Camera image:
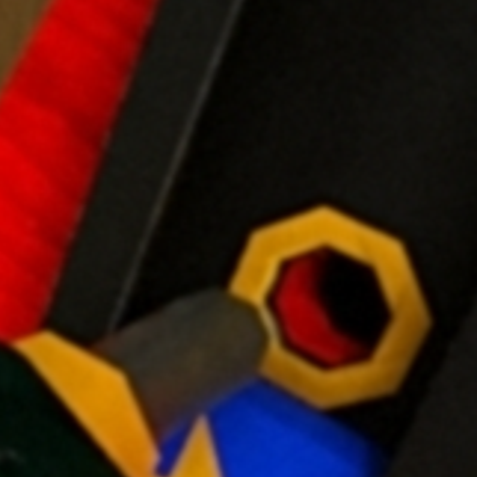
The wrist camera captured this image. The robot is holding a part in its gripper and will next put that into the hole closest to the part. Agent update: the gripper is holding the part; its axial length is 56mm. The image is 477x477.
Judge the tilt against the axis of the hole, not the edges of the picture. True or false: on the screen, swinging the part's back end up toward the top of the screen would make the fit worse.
False

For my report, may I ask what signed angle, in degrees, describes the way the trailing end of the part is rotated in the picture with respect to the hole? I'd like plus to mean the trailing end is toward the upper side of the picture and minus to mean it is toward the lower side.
-8°

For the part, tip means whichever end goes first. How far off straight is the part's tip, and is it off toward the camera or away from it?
2°, away from the camera

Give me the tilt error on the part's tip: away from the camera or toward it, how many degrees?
Away from the camera, 2°

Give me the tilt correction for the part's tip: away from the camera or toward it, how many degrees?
Toward the camera, 2°

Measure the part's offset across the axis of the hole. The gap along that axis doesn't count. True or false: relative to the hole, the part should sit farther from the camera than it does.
False

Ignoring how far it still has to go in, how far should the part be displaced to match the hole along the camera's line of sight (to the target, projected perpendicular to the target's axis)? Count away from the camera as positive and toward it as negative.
-4 mm
